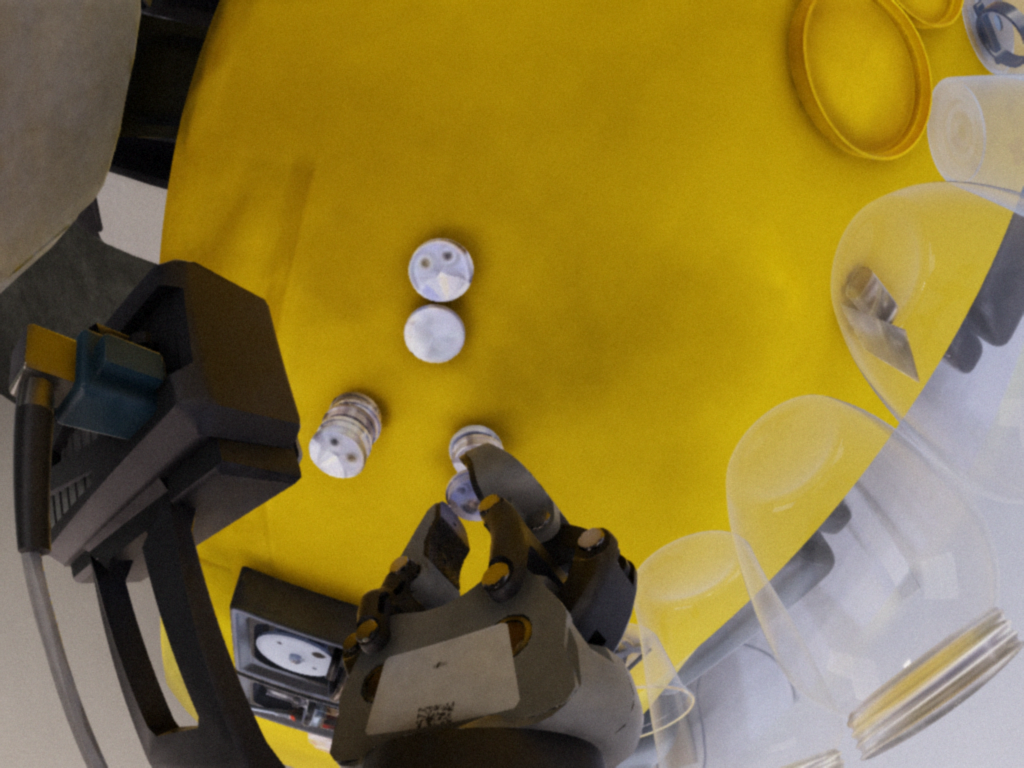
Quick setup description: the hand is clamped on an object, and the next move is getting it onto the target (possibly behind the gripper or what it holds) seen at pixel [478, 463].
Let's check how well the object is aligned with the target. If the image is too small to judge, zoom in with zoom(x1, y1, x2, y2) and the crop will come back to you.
zoom(420, 430, 540, 550)
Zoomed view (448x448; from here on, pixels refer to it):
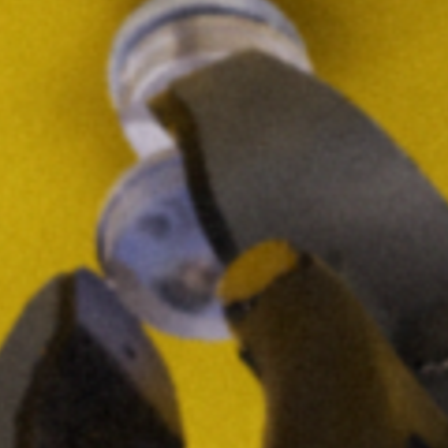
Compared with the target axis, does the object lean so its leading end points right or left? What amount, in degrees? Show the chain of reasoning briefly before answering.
Leading end at (208, 229)
10 mm back along its center line: (211, 283)
If it were straight, that would be at (205, 289)
The difference has a component of 5.5 px right
At about 9.03 px/mm, that's 5.5 / 9.03 = 0.6 mm
Its rear end leans asin(0.6 / 10) = 3° that way, so its leading end points left
Final answer: Left, 3 degrees
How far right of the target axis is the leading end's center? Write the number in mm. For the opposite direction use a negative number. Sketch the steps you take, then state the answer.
Leading end at (208, 229), target at (217, 125)
Gap along the axis ≈ 21.3 mm
Pushed straight on, it lands at (213, 115)
Its miss has a component of 4.1 px left
Scale that way ≈ 7.98 px/mm
Offset = 4.1 / 7.98 = 0.5 mm
Final answer: -0.5
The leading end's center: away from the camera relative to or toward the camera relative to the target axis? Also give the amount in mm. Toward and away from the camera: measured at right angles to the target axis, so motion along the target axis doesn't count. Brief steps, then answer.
Leading end at (208, 229), target at (217, 125)
Gap along the axis ≈ 21.3 mm
Pushed straight on, it lands at (213, 115)
Its miss has a component of 10.0 px toward the camera
Scale that way ≈ 6.2 px/mm
Offset = 10.0 / 6.2 = 1.6 mm
Final answer: Toward, 1.6 mm
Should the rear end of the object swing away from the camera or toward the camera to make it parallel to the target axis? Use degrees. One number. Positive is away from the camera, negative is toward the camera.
5
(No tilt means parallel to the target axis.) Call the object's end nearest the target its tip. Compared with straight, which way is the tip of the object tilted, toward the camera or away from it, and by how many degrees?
Away from the camera, 5°
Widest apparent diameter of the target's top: 185 px
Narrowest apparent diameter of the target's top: 142 px
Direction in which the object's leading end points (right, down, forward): [-0.10, -0.41, 0.91]
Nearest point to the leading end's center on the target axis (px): (212, 240)
